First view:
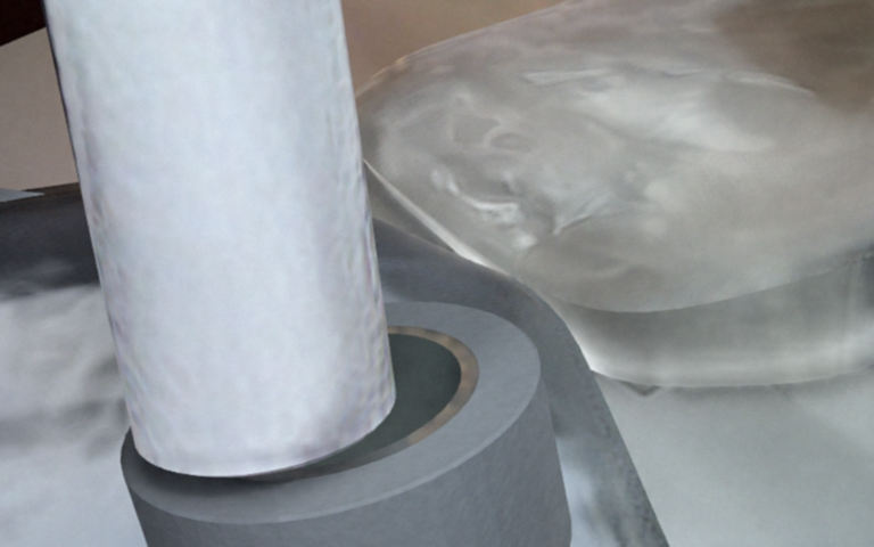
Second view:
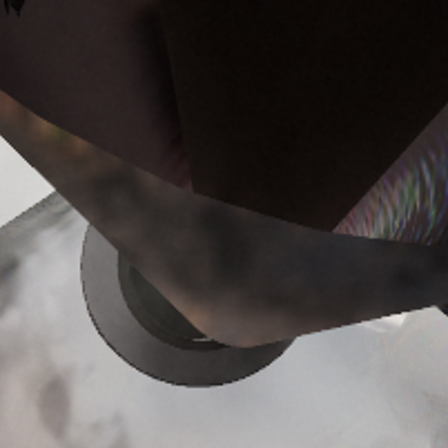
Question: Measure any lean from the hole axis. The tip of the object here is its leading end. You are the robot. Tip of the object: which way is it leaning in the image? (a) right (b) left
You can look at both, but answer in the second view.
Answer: a
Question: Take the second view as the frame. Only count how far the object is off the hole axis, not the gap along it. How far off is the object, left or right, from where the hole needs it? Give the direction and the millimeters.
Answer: 15 mm right
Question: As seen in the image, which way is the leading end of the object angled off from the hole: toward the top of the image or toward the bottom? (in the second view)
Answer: bottom
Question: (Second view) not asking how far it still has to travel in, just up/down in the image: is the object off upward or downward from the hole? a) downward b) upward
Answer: a
